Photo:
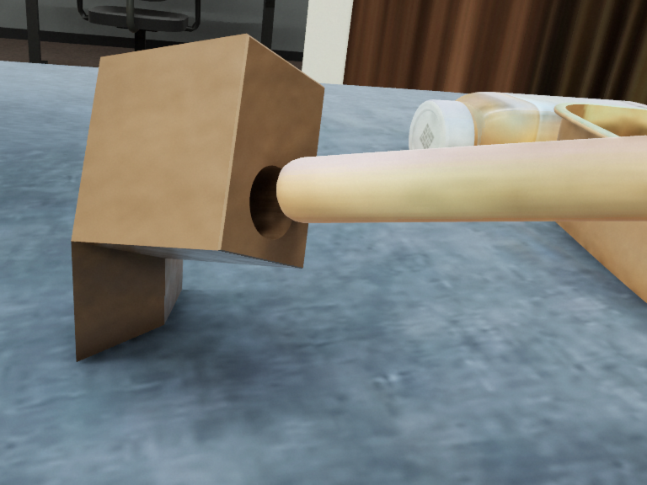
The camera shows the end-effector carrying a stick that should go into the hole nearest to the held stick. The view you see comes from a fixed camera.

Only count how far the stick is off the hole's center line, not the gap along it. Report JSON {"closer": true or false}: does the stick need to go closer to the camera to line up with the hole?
{"closer": true}

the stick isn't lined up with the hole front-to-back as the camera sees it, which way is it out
back, away from the camera

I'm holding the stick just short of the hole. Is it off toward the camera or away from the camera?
It's off away from the camera.

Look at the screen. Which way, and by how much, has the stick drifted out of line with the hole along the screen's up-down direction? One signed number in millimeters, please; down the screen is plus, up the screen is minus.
-2.8 mm
